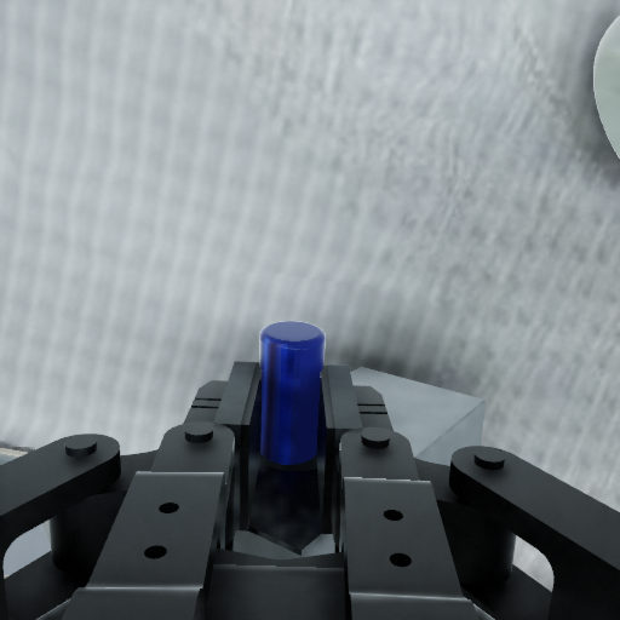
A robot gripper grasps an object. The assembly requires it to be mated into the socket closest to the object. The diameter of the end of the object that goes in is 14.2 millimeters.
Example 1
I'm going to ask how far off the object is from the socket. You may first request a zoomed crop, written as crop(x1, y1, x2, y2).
crop(180, 290, 400, 510)
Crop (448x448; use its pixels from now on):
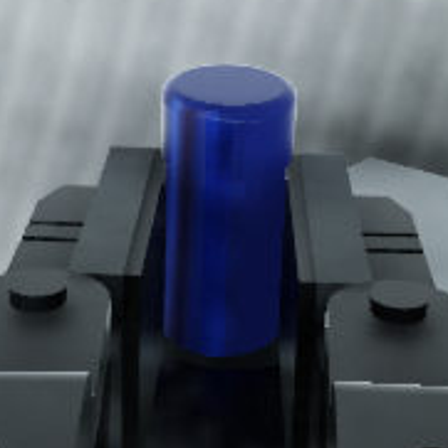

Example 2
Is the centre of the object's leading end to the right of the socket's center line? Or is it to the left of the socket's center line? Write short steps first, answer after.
Leading end at (220, 323), socket at (234, 328)
Gap along the axis ≈ 0.8 mm
Pushed straight in, it lands at (220, 330)
Its miss has a component of 13.7 px to the left
Scale that way ≈ 8.56 px/mm
Offset = 13.7 / 8.56 = 1.6 mm
=> Left

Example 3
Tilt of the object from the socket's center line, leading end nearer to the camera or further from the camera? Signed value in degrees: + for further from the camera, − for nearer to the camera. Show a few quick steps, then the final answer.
Leading end at (220, 323)
30 mm back along its center line: (229, 85)
If it were straight, that would be at (229, 78)
The difference has a component of 6.3 px nearer to the camera
At about 2.67 px/mm, that's 6.3 / 2.67 = 2.4 mm
Its rear end leans asin(2.4 / 30) = 5° that way, so its leading end points further from the camera
=> 5

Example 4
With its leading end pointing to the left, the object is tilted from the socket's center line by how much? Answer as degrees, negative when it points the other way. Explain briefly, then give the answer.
Leading end at (220, 323)
30 mm back along its center line: (229, 85)
If it were straight, that would be at (229, 78)
The difference has a component of 0.7 px to the right
At about 9.1 px/mm, that's 0.7 / 9.1 = 0.1 mm
Its rear end leans asin(0.1 / 30) = 0° that way
=> 0

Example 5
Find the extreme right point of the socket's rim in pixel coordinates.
(316, 331)

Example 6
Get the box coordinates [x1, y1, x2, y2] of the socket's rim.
[151, 292, 316, 369]

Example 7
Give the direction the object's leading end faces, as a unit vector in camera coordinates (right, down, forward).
[-0.04, 0.94, 0.34]

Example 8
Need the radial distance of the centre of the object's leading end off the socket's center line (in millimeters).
1.6 mm
